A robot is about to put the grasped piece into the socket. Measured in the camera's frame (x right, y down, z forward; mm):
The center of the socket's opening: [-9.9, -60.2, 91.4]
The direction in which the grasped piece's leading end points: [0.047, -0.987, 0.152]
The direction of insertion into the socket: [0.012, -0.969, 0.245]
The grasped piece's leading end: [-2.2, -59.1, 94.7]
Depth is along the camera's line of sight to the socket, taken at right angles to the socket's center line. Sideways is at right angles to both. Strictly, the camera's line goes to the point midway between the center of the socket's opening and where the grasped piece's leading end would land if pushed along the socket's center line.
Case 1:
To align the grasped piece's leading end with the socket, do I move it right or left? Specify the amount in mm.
8 mm left
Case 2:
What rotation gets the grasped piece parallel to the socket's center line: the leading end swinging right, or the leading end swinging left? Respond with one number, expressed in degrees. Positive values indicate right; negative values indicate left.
-1
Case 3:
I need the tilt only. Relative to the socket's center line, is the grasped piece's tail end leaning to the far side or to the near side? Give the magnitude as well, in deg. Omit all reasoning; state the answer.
6 deg to the far side
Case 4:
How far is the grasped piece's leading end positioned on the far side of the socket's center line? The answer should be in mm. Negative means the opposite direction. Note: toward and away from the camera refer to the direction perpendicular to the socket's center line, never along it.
+3
